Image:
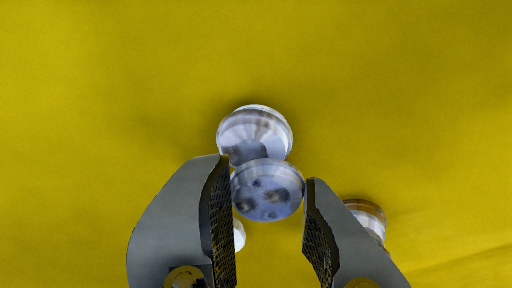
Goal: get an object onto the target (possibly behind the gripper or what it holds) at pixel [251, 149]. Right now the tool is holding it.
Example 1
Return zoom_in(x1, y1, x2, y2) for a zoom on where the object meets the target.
zoom_in(200, 80, 380, 260)
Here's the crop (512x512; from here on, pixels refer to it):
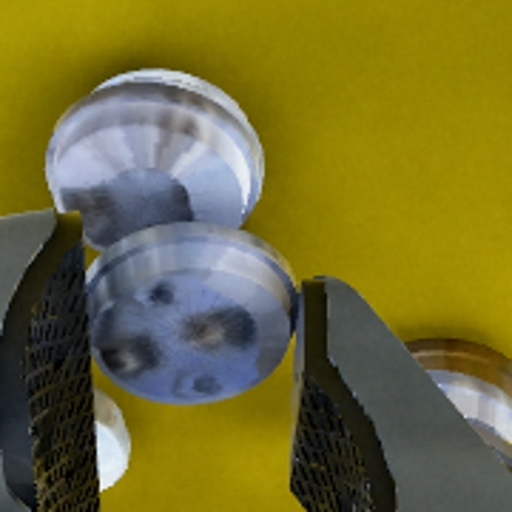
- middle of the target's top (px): (147,199)
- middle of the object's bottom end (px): (187,298)
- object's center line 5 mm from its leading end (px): (189,330)
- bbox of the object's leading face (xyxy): [77, 217, 296, 371]
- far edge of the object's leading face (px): (174,371)
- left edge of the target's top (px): (50,182)
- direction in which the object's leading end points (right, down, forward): [-0.03, -0.65, 0.76]
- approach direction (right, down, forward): [0.12, -0.67, 0.73]
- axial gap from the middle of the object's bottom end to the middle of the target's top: 7.9 mm
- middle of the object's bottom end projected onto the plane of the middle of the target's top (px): (194,251)
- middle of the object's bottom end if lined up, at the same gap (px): (138,246)

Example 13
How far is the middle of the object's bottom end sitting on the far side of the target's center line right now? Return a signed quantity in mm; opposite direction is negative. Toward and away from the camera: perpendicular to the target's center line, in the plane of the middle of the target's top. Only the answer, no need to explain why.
7.4

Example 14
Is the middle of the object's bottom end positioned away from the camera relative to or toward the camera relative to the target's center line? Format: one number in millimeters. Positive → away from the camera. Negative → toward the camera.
7.4

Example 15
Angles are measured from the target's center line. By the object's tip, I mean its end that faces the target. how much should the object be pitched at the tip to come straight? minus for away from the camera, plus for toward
+3°

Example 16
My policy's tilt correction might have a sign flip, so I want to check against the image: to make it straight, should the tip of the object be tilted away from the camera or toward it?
The tip should be tilted toward the camera.

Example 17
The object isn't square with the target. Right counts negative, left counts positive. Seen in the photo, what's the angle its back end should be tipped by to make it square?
9°

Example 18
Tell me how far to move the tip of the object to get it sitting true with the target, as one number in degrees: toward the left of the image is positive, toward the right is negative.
-9°
